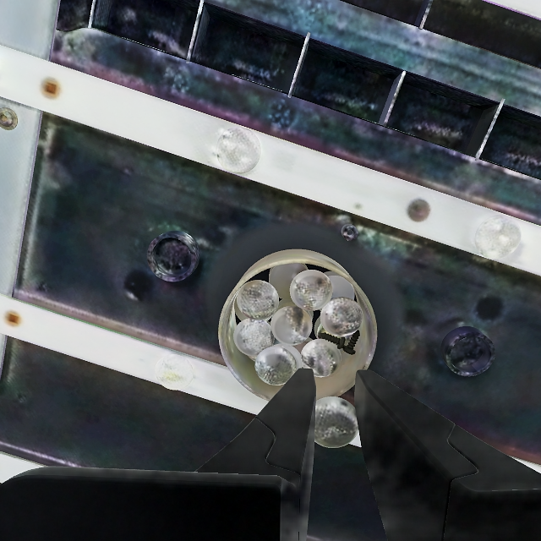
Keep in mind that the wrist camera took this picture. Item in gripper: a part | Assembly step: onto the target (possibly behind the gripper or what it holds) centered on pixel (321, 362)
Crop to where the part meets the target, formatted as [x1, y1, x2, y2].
[280, 340, 420, 480]
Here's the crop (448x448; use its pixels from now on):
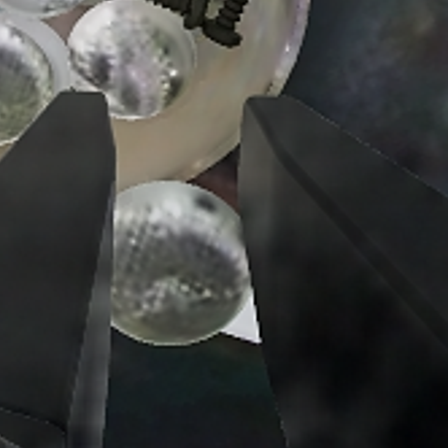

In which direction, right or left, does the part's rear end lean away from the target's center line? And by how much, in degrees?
left, 0.6°

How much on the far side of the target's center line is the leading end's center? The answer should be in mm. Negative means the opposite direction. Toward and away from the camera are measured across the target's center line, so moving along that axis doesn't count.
0.2

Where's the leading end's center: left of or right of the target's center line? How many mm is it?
right, 0.5 mm
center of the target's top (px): (132,72)
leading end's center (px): (166,257)
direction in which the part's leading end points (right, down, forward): [0.07, -0.22, 0.97]
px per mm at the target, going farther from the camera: 7.7
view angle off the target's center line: 28.0°
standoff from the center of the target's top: 34.6 mm
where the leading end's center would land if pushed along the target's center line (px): (136,73)
